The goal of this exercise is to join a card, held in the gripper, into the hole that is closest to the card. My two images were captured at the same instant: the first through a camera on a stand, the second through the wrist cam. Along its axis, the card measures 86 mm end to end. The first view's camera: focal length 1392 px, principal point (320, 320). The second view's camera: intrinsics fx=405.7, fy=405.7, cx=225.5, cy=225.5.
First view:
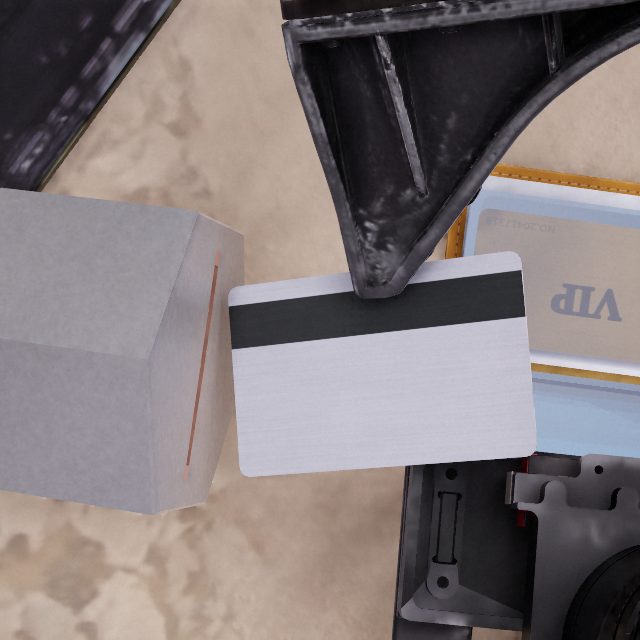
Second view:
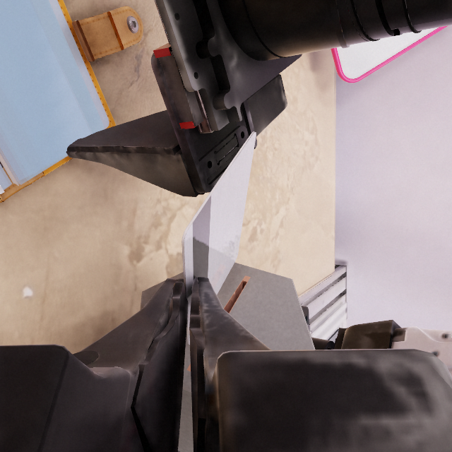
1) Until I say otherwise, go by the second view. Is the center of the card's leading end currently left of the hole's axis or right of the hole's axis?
Left
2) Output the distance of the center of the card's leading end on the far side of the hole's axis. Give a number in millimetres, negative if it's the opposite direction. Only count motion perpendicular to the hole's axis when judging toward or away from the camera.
5.6
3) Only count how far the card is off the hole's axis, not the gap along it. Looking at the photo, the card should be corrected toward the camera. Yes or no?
Yes
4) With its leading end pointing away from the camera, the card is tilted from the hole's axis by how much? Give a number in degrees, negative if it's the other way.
16
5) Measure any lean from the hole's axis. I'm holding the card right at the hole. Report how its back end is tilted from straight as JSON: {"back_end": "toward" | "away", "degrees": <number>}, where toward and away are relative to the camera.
{"back_end": "toward", "degrees": 16}
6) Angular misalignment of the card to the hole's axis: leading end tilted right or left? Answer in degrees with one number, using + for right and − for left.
-3
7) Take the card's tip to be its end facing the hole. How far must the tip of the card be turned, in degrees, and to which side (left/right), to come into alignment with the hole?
3 degrees, right
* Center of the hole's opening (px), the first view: (202, 365)
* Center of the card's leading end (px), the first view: (234, 382)
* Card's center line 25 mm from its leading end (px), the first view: (315, 373)
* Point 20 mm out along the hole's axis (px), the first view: (270, 375)
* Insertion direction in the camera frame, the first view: [-0.97, -0.13, 0.22]
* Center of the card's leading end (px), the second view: (214, 298)
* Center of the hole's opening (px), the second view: (221, 318)
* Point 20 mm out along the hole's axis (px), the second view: (220, 289)
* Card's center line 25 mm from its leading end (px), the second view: (216, 272)
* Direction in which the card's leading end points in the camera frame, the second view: [-0.06, 0.60, 0.79]
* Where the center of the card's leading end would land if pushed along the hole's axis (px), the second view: (215, 309)
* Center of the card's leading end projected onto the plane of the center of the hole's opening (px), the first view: (206, 378)
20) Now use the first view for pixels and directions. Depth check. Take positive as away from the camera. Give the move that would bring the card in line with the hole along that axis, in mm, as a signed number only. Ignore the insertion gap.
-5.5
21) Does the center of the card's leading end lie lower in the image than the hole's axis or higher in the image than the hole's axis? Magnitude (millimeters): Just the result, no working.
3.4 mm lower
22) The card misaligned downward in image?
Yes
